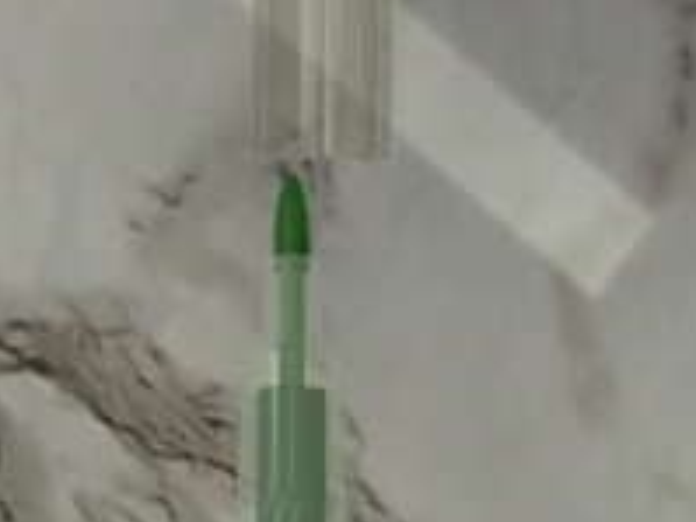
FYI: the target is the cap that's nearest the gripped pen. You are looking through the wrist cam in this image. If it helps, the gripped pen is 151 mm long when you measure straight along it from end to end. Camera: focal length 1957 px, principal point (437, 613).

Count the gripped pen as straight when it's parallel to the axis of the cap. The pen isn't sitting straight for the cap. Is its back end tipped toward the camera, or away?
Toward

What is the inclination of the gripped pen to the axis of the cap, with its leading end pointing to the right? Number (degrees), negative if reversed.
-1

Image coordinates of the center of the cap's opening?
(320, 159)

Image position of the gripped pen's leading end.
(292, 172)

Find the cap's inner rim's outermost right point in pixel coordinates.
(380, 160)

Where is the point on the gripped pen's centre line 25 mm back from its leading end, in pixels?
(291, 511)

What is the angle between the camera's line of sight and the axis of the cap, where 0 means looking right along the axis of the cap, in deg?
89 degrees

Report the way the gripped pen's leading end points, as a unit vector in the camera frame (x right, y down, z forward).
[0.00, -1.00, -0.03]

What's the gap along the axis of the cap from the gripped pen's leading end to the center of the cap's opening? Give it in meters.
0.0010 m

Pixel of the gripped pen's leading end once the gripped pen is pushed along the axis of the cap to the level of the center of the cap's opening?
(292, 158)
